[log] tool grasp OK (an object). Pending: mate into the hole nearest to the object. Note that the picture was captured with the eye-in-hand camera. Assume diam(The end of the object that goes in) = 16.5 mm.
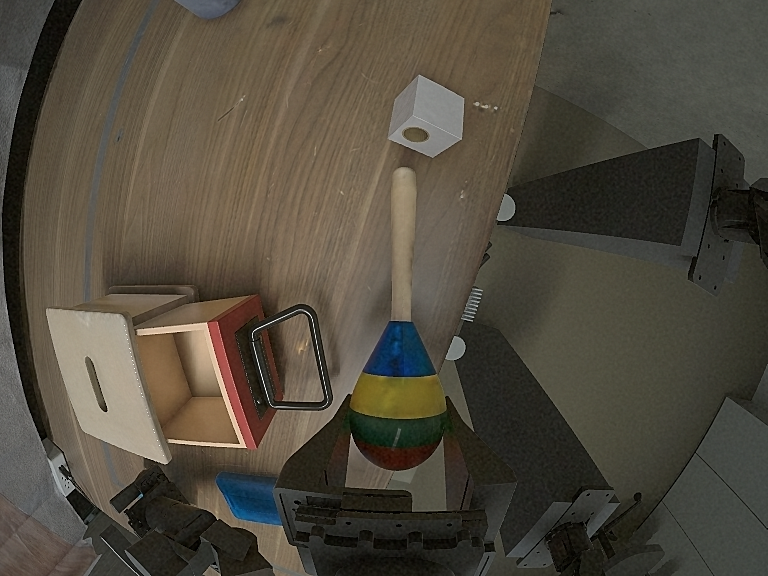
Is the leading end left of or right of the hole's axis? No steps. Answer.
Left

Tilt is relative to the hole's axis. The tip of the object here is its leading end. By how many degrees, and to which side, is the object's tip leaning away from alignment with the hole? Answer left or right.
7 degrees, left

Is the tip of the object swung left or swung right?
It's swung left.

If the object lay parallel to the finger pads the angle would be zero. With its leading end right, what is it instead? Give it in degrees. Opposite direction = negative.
0

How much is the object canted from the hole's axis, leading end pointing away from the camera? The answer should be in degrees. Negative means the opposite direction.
0

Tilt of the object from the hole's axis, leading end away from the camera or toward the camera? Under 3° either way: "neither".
neither
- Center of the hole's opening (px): (415, 134)
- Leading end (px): (404, 170)
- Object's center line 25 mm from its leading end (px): (403, 204)
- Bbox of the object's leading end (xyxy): [393, 165, 414, 174]
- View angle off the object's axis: 62°
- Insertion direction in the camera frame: [0.15, -0.98, 0.13]
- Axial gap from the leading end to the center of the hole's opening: 32.4 mm
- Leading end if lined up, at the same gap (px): (410, 173)
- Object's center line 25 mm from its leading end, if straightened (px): (399, 203)
